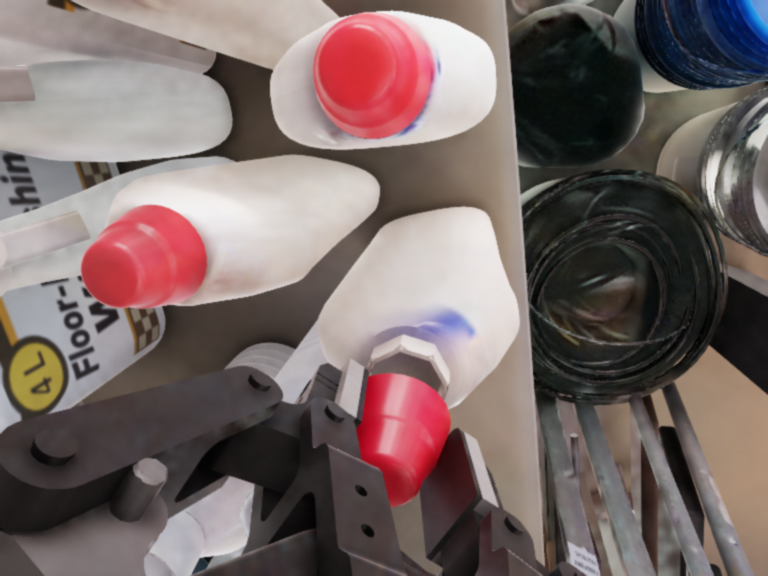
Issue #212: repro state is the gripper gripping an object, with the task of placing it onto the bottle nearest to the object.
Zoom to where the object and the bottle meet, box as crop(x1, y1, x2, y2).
crop(280, 300, 510, 530)
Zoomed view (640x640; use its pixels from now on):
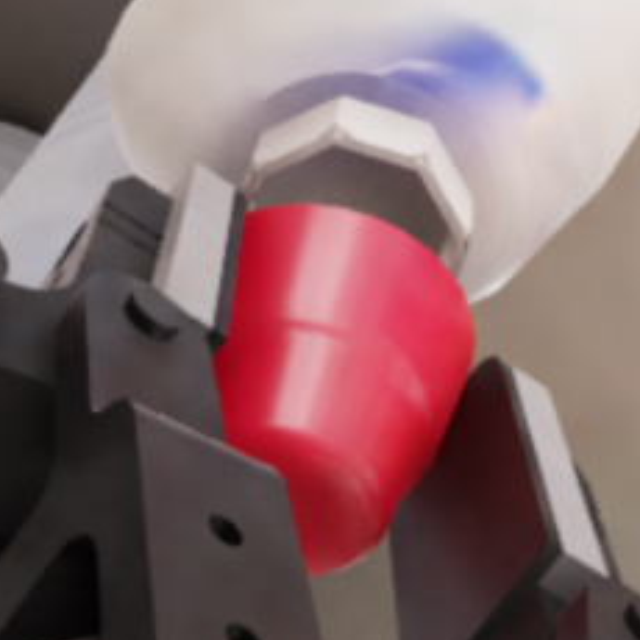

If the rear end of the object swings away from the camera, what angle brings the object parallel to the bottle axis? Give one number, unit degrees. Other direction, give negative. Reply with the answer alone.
-11

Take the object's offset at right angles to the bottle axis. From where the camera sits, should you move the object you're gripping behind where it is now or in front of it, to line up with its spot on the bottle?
In front

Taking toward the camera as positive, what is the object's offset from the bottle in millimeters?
-7.4 mm

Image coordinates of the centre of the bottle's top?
(346, 249)

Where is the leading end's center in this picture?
(322, 323)

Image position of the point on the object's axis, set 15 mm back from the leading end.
(301, 419)

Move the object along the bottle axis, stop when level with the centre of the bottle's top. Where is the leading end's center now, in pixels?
(326, 303)
